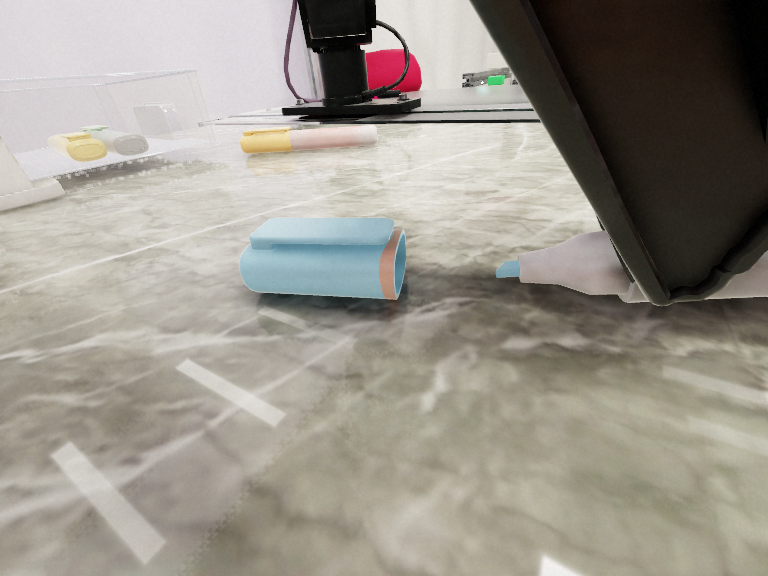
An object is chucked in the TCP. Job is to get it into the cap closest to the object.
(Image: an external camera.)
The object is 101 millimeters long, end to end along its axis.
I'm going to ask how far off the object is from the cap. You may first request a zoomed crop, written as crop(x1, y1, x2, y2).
crop(330, 100, 640, 410)
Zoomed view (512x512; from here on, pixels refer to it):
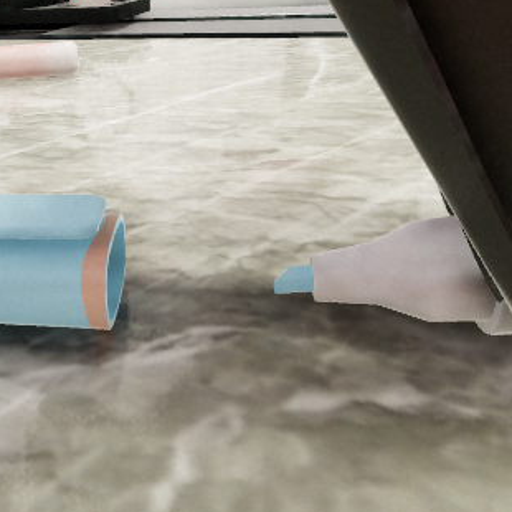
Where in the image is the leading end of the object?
x=273, y=283
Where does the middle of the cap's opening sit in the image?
x=116, y=269
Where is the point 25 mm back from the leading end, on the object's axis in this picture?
x=450, y=270
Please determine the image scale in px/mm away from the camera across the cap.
0.9
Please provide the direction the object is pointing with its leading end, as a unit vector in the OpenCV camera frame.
[-0.95, 0.06, 0.32]
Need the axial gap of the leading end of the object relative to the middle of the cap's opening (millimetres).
25.7 mm
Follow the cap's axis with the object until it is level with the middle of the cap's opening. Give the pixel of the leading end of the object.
x=117, y=278
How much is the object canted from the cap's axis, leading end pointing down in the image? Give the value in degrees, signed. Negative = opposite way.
7
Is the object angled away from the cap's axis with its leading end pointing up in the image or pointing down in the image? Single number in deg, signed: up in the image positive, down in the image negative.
-7
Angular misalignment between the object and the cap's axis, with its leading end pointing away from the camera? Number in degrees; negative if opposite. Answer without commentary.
7
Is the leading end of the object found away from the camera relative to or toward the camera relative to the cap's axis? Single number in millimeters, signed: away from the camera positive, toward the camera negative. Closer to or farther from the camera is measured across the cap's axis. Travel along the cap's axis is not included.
1.6
